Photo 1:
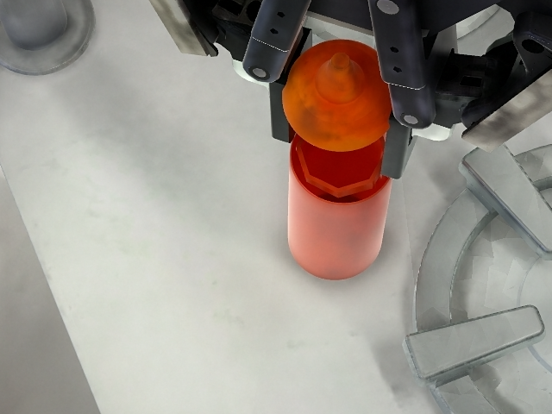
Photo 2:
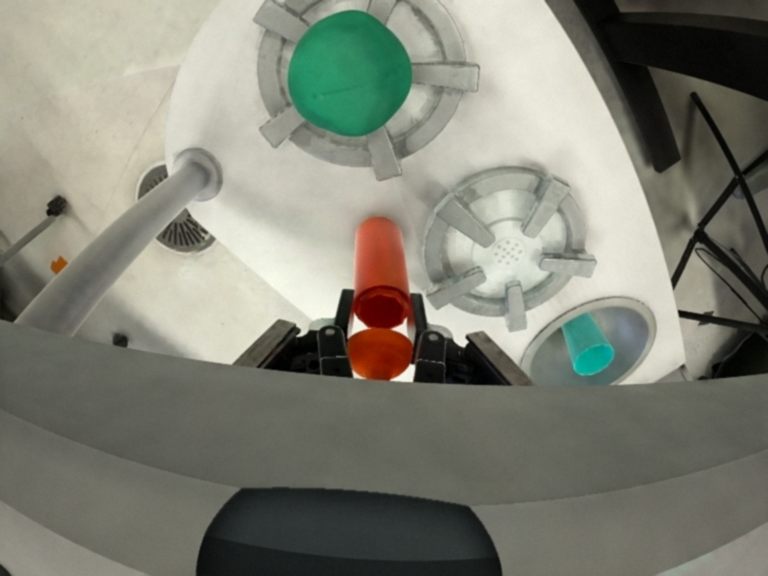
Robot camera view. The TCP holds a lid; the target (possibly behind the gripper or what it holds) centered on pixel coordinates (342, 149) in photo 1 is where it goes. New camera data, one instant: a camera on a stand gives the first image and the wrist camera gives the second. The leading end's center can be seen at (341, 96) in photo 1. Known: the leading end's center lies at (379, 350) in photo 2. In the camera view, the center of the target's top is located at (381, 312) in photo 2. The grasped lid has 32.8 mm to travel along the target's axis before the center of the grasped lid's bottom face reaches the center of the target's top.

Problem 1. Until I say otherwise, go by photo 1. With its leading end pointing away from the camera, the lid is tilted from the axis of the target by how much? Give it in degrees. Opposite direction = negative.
4

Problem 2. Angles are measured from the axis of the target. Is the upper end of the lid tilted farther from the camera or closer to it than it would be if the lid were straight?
closer

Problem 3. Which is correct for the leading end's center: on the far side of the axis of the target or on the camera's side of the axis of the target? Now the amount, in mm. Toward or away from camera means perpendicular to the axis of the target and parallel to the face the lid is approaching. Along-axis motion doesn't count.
far side, 3.0 mm

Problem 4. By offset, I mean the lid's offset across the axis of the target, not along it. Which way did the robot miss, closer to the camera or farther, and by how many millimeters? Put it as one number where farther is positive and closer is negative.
+3.0 mm
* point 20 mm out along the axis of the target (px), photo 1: (340, 123)
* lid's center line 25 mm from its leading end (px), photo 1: (336, 64)
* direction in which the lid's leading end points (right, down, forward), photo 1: [0.09, 0.29, 0.95]
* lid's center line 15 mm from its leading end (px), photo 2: (377, 374)
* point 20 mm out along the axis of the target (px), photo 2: (380, 337)
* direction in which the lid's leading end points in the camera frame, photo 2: [0.03, -0.66, 0.75]
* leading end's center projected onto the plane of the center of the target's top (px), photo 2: (381, 308)
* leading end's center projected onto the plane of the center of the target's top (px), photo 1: (344, 140)
